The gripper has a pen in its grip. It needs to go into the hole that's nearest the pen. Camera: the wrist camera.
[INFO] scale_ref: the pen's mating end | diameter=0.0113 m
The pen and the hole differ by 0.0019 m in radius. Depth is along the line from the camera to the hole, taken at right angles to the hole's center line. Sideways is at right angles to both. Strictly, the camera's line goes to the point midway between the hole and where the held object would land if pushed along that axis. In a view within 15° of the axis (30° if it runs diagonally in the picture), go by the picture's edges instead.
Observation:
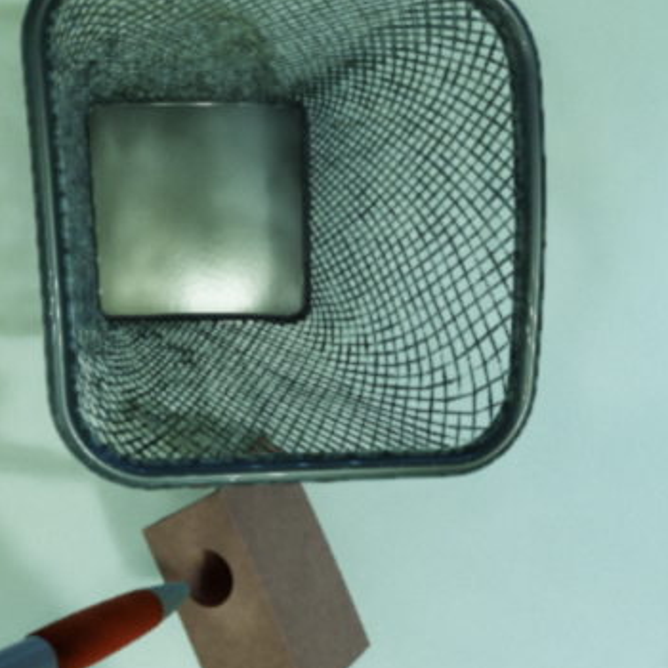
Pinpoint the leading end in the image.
x=183, y=590
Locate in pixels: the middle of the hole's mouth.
x=206, y=578
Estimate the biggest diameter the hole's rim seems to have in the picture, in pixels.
60 px
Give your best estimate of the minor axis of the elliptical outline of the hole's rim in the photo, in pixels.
49 px
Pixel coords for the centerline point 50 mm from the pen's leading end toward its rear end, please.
x=56, y=651
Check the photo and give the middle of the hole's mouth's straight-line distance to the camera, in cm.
20.3 cm
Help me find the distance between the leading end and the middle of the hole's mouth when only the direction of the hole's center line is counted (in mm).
4.4 mm
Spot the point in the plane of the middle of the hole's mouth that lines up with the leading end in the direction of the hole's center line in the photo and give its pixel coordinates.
x=192, y=585
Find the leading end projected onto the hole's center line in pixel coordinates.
x=198, y=582
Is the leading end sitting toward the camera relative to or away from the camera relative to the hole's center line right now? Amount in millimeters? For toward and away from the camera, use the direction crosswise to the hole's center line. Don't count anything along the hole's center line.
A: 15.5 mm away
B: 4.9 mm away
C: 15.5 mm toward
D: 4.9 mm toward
B
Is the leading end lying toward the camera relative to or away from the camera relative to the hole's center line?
away
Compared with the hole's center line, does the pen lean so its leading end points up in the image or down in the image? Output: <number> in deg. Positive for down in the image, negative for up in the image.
0
